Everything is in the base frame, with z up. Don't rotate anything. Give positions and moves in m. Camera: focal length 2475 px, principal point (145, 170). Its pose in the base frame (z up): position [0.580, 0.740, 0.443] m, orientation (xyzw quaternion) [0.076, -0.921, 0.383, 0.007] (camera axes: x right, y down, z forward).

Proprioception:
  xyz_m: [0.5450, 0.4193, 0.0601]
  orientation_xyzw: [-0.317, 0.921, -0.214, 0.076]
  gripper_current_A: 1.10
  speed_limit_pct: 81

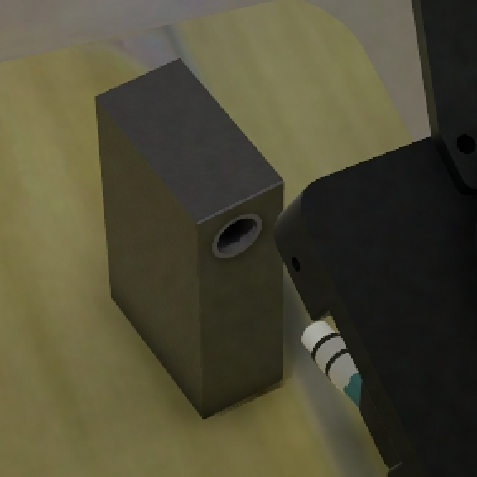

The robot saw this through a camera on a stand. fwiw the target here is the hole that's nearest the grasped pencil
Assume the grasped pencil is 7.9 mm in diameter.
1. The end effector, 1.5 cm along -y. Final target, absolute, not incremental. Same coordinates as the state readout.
[0.5450, 0.4043, 0.0601]
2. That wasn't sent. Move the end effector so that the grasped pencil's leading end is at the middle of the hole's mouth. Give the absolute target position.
[0.5637, 0.3997, 0.0648]
